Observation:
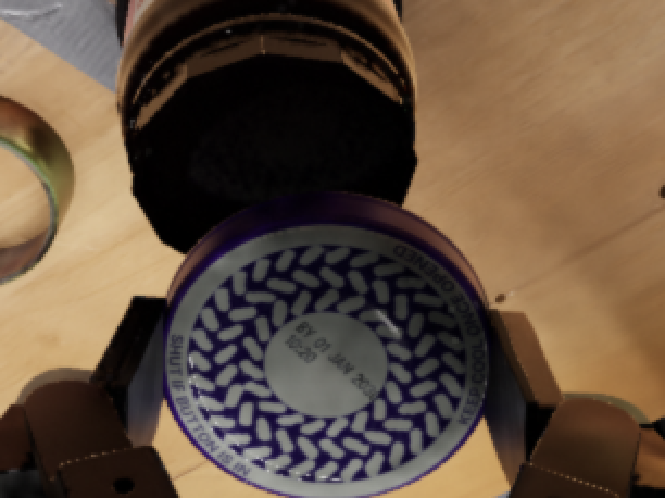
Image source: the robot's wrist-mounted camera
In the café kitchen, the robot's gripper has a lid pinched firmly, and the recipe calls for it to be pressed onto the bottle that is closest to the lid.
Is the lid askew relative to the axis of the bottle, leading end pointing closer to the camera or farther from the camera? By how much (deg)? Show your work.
Leading end at (325, 340)
10 mm back along its center line: (325, 370)
If it were straight, that would be at (331, 380)
The difference has a component of 8.8 px closer to the camera
At about 3.37 px/mm, that's 8.8 / 3.37 = 2.6 mm
Its back end leans asin(2.6 / 10) = 15° that way, so its leading end points farther from the camera
=> Farther, 15°
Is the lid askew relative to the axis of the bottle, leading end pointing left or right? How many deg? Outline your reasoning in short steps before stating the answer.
Leading end at (325, 340)
10 mm back along its center line: (325, 370)
If it were straight, that would be at (331, 380)
The difference has a component of 4.4 px left
At about 5.19 px/mm, that's 4.4 / 5.19 = 0.8 mm
Its back end leans asin(0.8 / 10) = 5° that way, so its leading end points right
=> Right, 5°
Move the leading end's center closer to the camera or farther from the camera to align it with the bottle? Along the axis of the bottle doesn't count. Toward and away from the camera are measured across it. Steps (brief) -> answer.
Leading end at (325, 340), bottle at (275, 176)
Gap along the axis ≈ 23.8 mm
Pushed straight on, it lands at (313, 257)
Its miss has a component of 84.7 px farther from the camera
Scale that way ≈ 3.46 px/mm
Offset = 84.7 / 3.46 = 24.5 mm
=> Closer
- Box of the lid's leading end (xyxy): [161, 189, 491, 472]
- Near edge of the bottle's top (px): (257, 53)
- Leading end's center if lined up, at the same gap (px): (283, 256)
